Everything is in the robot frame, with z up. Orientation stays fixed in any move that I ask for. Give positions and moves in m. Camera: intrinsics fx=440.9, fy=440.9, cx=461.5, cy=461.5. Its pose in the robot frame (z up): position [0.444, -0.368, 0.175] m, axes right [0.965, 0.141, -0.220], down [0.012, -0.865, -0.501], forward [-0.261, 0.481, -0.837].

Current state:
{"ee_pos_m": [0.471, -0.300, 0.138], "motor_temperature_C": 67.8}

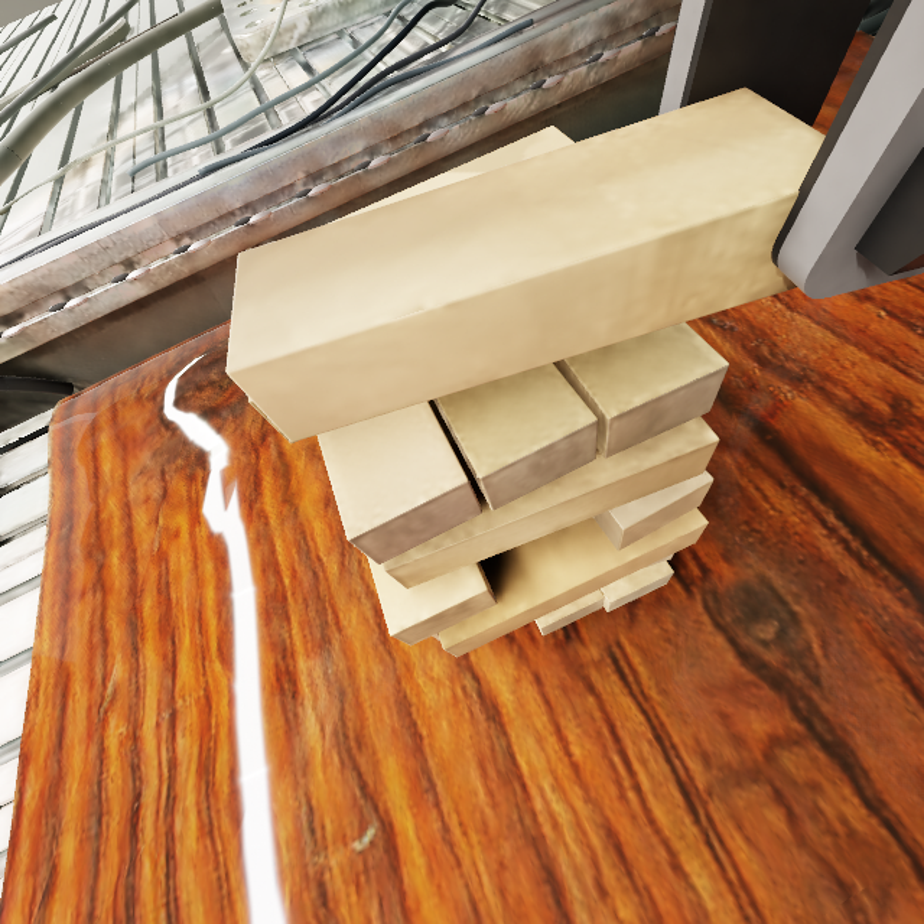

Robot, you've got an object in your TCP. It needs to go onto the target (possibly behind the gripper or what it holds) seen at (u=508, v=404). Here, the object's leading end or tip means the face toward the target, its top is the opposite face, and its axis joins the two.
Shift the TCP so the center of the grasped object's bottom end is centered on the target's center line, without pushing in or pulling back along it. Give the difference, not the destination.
[-0.005, -0.001, 0.000]
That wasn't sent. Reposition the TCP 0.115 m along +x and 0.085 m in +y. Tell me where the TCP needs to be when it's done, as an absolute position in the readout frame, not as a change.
[0.586, -0.215, 0.138]
